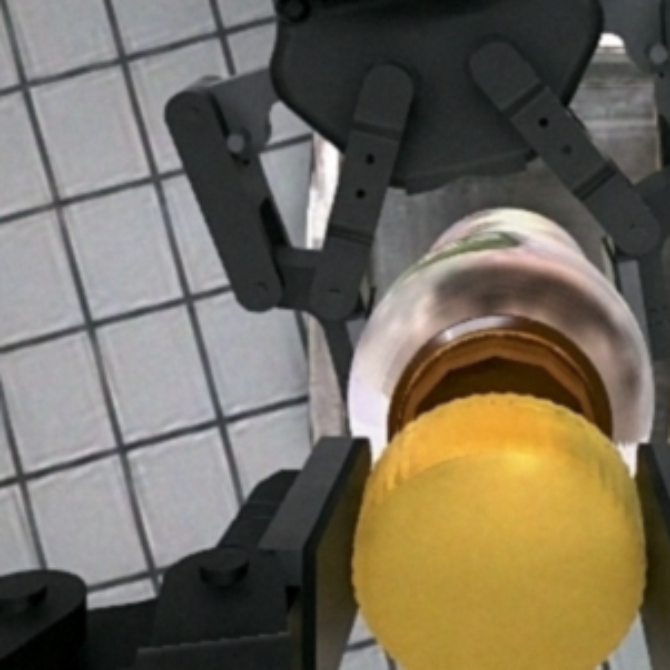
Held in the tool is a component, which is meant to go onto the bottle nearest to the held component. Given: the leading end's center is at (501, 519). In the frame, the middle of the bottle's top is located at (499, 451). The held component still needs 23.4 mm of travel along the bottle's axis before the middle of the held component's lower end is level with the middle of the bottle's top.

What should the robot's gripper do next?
Tilt the component's back end 15.7° to the near side, pivoting on its leading end. Move the component 3.2 mm to the near side. Then guide it straight on.

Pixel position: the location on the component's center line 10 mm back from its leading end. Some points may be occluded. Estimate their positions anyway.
(499, 563)

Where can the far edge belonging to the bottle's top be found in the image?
(496, 556)

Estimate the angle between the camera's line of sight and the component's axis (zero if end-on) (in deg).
33.9°

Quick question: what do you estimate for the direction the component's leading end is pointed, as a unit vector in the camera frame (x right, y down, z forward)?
[0.00, -0.24, 0.97]

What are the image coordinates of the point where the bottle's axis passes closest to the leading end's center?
(497, 495)

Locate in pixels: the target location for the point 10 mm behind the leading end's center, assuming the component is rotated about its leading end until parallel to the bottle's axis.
(500, 544)

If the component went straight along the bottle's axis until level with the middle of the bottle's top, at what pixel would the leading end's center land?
(502, 471)
